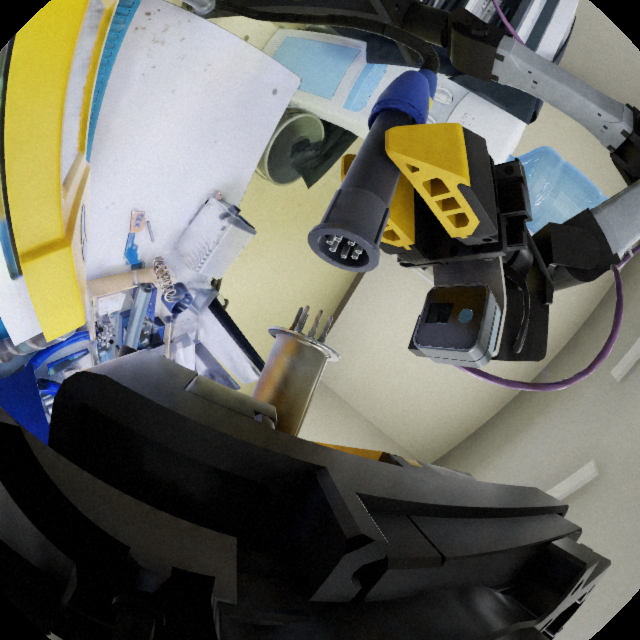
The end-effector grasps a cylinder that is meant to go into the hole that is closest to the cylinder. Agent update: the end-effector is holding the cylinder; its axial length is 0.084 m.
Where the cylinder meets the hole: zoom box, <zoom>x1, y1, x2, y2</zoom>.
<zoom>210, 170, 480, 440</zoom>
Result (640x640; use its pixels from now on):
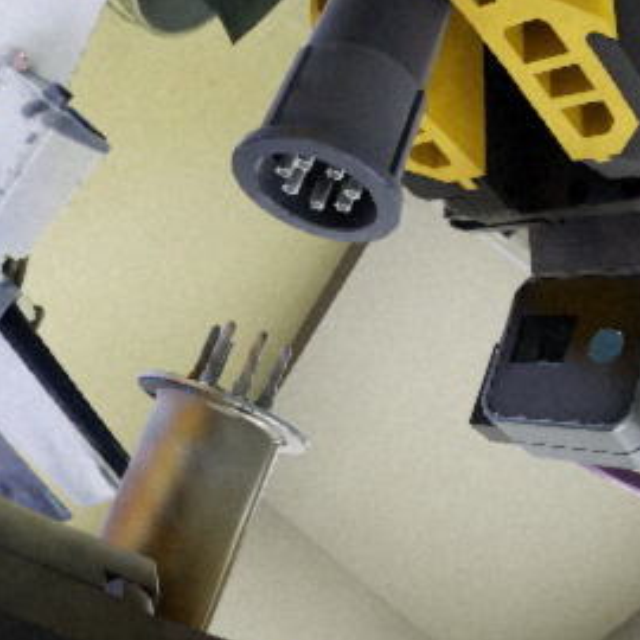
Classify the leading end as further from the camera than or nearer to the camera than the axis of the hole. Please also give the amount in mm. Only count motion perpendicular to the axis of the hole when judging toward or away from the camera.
further, 6.6 mm
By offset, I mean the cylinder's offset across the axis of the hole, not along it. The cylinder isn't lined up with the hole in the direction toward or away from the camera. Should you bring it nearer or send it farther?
Nearer
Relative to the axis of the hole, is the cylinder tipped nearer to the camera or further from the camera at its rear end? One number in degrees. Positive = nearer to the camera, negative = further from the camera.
+2
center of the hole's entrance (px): (314, 194)
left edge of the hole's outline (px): (254, 170)
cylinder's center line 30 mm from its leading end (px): (181, 513)
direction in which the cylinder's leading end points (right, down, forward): [0.36, -0.89, 0.28]
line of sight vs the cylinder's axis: 73°
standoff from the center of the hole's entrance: 25.2 mm
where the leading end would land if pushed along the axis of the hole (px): (307, 211)
